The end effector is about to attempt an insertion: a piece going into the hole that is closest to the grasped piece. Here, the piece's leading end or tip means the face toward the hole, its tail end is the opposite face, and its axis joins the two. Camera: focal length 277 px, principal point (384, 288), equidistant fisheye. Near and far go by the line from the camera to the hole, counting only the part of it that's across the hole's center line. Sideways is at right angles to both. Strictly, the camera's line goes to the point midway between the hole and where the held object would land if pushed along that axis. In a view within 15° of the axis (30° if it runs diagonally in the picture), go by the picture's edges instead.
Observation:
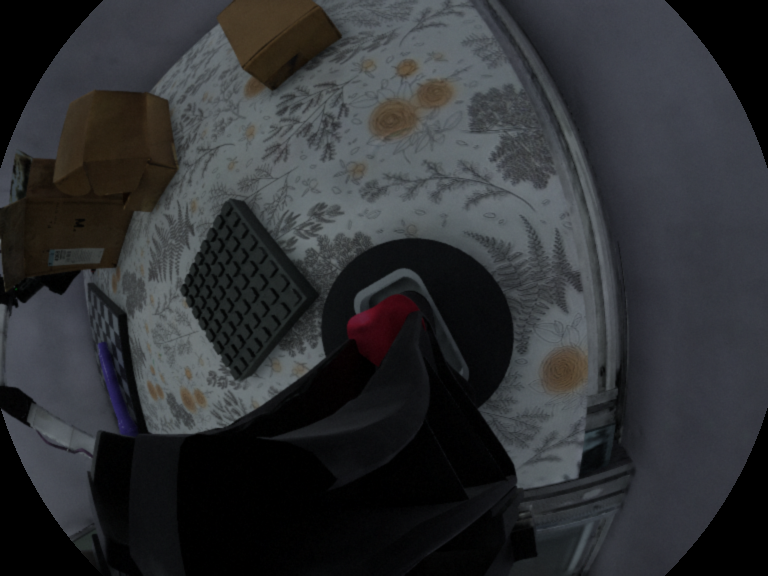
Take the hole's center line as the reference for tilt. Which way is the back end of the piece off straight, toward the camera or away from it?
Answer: Toward the camera, by 5°.

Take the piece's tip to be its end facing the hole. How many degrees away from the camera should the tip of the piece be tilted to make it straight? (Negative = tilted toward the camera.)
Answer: -5°

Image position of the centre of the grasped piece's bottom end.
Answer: (417, 365)

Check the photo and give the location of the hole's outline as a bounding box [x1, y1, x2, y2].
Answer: [353, 270, 469, 403]

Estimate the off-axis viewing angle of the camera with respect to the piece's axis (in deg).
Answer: 19

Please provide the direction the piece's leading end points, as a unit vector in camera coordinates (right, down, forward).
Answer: [0.26, -0.02, 0.97]
